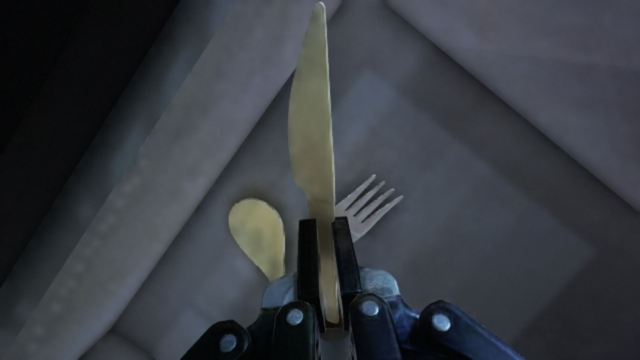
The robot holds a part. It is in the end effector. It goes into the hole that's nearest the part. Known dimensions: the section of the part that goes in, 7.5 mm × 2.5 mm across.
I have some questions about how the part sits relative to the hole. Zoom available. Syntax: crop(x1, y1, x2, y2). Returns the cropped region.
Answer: crop(280, 260, 380, 360)
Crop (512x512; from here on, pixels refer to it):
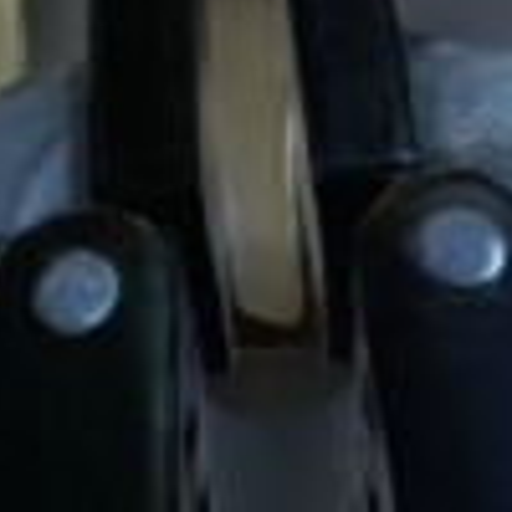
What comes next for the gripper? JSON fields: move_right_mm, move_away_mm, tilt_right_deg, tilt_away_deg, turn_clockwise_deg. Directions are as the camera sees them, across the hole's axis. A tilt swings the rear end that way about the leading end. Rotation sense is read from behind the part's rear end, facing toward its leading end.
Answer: {"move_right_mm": -0.1, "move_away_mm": -0.1, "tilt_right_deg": 1, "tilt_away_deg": 1, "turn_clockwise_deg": -19}
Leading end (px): [269, 310]
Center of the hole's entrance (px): [268, 321]
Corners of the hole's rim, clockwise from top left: [217, 297], [317, 295], [320, 346], [218, 349]
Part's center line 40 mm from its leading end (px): [246, 70]
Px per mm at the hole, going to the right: 9.4
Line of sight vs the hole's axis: 30°
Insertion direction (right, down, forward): [0.05, 0.82, 0.58]
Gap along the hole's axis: 0.21 cm
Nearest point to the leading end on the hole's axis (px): [268, 310]
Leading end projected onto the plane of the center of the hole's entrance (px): [269, 321]
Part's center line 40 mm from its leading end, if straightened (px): [255, 63]
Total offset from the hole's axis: 0.01 cm
